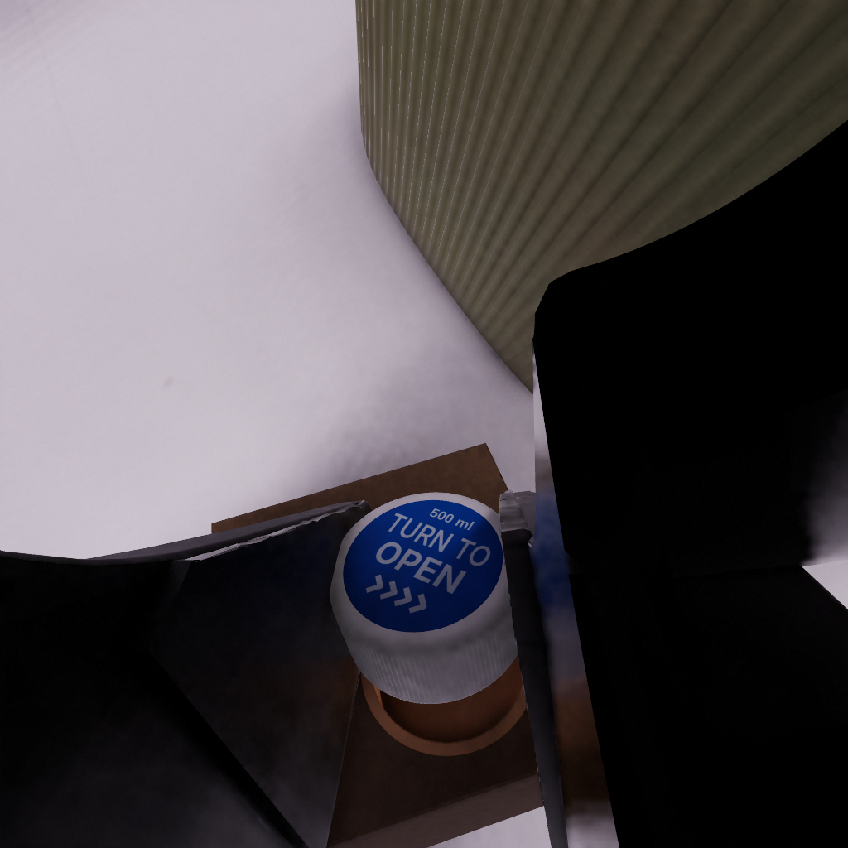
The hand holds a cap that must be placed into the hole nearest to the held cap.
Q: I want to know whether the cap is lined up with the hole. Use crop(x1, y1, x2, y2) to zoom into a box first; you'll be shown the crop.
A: crop(250, 340, 750, 840)
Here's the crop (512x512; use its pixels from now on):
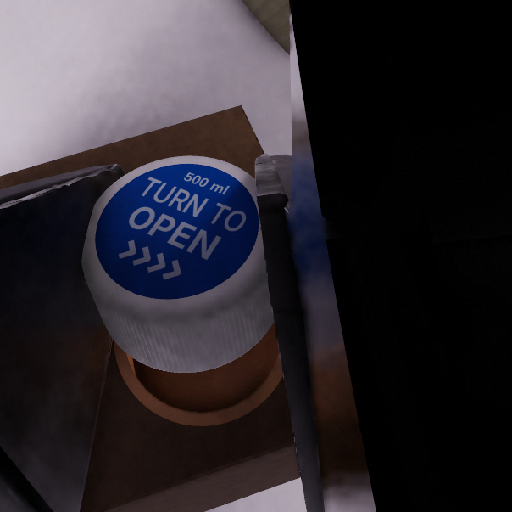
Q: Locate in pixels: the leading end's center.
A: (190, 280)
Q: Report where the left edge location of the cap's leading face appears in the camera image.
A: (99, 305)
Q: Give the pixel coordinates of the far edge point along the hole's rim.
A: (184, 257)
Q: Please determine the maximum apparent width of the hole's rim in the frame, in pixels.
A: 159 px
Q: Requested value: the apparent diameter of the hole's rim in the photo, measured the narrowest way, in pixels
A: 154 px
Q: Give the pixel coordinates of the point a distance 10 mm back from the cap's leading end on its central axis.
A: (181, 244)
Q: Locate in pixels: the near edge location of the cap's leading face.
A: (212, 369)
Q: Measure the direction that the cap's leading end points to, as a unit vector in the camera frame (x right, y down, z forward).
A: [0.16, 0.77, 0.62]
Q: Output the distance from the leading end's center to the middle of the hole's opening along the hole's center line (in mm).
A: 30.0 mm
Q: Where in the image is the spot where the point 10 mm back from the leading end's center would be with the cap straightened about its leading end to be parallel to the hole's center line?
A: (183, 250)
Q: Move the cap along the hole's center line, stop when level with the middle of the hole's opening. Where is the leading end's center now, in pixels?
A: (207, 350)
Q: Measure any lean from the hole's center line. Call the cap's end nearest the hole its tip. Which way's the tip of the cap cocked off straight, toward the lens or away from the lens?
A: Toward
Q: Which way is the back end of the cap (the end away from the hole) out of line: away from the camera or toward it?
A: Away from the camera
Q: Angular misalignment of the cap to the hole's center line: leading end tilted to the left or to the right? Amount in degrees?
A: 0 degrees
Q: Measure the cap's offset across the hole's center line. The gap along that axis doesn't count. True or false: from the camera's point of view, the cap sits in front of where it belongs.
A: True
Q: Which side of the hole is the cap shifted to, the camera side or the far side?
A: The camera side, 5.0 mm.
